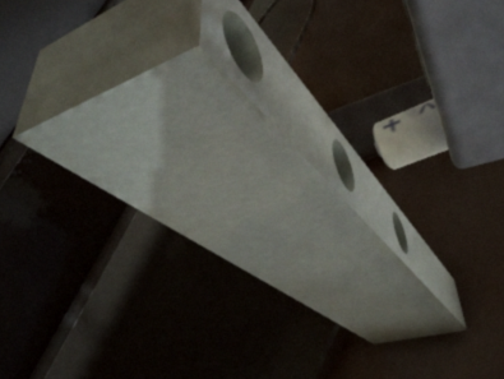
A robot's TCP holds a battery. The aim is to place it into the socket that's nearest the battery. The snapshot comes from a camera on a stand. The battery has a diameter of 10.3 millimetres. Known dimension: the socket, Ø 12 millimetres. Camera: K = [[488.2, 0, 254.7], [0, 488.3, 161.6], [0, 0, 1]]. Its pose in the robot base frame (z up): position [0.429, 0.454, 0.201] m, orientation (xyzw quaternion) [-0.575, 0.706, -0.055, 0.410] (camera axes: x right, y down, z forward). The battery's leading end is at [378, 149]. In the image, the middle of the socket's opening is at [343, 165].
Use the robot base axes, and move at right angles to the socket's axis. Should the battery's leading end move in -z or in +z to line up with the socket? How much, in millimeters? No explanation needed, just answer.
2 mm -z

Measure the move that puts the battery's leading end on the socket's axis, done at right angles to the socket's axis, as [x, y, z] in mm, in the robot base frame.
[-0.1, 0.0, -1.5]

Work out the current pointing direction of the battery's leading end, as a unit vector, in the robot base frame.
[0.02, 1.00, -0.07]

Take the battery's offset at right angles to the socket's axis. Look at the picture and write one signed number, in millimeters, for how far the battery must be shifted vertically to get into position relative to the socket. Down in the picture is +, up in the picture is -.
+1 mm

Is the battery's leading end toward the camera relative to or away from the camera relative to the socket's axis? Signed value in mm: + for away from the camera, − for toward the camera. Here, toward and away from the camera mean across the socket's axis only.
-1

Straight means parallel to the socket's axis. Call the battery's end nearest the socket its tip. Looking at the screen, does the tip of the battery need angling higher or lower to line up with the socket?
Higher

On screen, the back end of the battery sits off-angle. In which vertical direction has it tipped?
Up

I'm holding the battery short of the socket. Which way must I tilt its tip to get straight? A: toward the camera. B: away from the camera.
A

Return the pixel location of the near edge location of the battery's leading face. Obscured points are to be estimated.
[372, 150]

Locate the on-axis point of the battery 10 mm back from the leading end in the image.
[424, 130]

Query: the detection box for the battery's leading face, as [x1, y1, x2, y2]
[367, 126, 388, 171]

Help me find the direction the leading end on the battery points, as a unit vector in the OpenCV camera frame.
[-0.82, 0.36, 0.45]

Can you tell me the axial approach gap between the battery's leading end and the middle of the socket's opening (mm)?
8

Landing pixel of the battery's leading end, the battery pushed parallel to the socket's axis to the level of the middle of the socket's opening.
[340, 161]

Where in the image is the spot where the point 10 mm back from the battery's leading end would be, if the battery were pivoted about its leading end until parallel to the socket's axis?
[426, 133]
